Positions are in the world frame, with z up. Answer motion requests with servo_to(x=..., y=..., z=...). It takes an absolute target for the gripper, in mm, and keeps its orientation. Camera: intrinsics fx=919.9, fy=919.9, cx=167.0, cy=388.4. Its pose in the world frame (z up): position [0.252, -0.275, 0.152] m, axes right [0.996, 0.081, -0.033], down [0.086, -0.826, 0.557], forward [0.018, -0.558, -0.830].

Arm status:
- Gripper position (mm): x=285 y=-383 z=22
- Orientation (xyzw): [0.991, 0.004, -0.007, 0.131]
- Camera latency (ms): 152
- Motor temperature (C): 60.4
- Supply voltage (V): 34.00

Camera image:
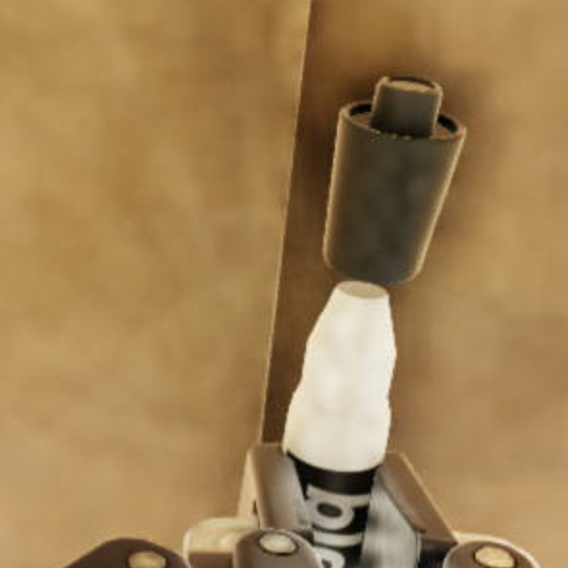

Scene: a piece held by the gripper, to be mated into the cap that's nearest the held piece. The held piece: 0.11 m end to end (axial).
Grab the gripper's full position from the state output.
x=285 y=-383 z=22
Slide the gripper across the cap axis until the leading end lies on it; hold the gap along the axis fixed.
servo_to(x=286, y=-383, z=20)
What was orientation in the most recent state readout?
[0.991, 0.004, -0.007, 0.131]
